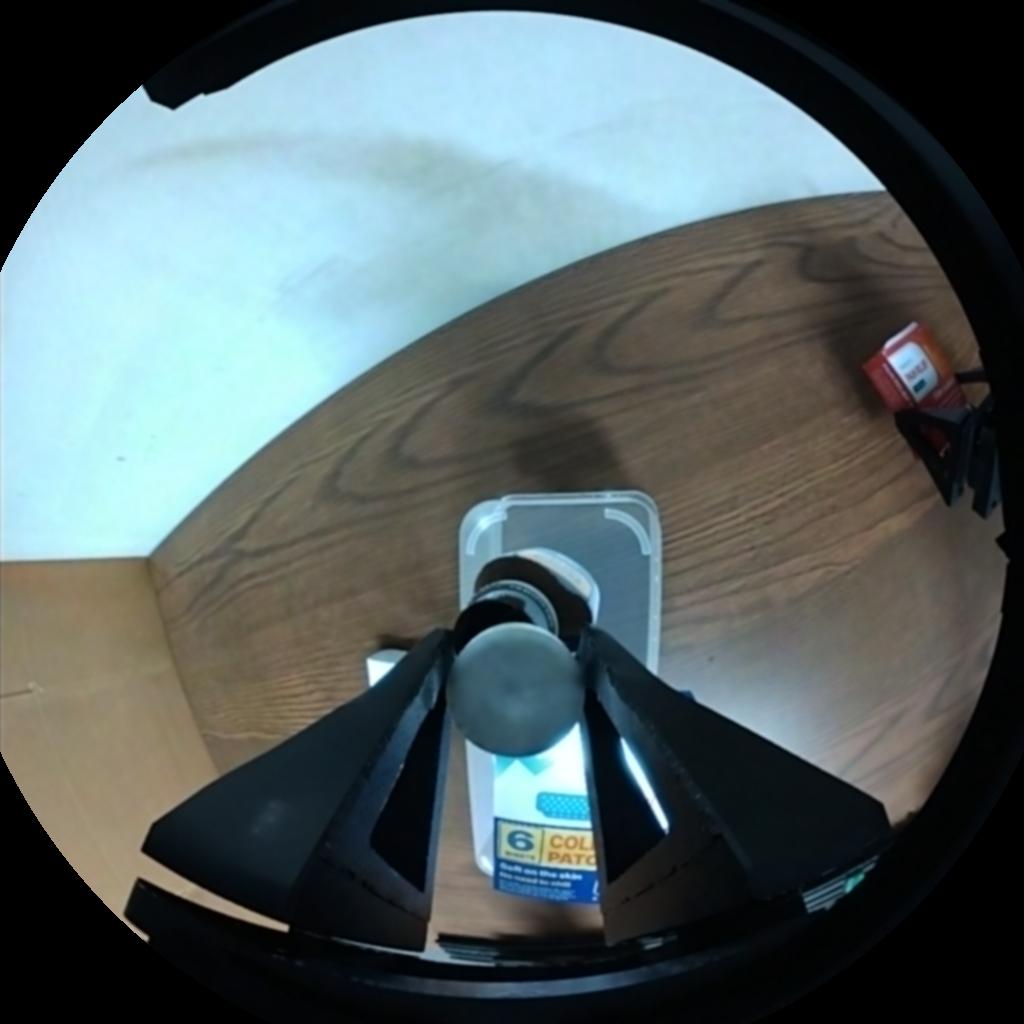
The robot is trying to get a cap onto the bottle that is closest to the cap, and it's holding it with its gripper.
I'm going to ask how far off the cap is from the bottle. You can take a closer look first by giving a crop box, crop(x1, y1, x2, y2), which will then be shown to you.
crop(420, 540, 680, 800)
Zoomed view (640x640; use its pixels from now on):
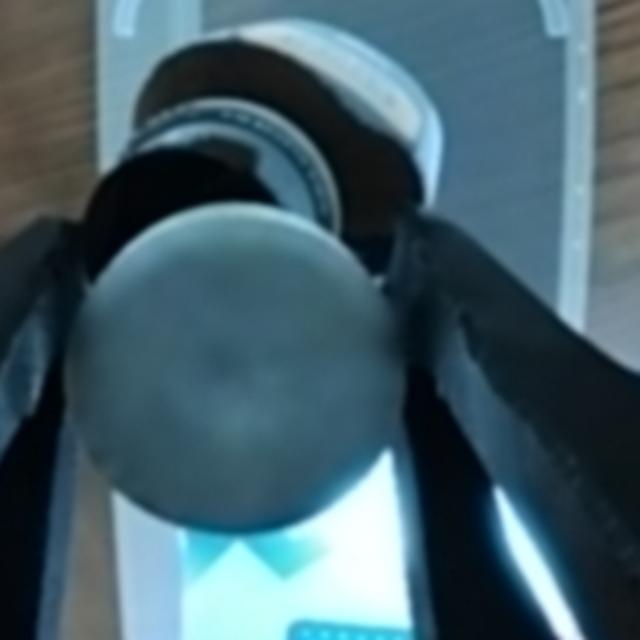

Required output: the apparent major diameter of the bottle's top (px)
226

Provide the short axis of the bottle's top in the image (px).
203

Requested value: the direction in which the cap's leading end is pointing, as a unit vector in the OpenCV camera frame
[0.01, 0.23, 0.97]

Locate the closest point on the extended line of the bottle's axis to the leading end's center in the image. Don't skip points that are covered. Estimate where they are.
(152, 278)

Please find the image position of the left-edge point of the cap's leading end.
(85, 339)

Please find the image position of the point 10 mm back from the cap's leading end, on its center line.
(235, 372)

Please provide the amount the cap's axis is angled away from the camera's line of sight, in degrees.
12

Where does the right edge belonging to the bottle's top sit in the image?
(292, 263)

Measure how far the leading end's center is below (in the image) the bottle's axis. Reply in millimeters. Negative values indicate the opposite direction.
7.0

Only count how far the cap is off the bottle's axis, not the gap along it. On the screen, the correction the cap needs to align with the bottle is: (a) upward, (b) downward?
(a) upward

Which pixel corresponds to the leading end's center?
(235, 350)

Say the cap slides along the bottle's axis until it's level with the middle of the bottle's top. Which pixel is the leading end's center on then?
(256, 320)

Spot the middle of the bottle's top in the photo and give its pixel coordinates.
(179, 254)

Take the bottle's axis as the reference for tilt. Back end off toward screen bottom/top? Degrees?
Toward screen top, 11°

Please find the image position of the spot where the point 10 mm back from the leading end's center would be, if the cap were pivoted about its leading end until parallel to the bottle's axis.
(207, 390)

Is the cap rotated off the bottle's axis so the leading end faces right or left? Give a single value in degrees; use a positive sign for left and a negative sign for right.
14

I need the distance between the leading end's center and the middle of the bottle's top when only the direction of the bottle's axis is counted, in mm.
9.0
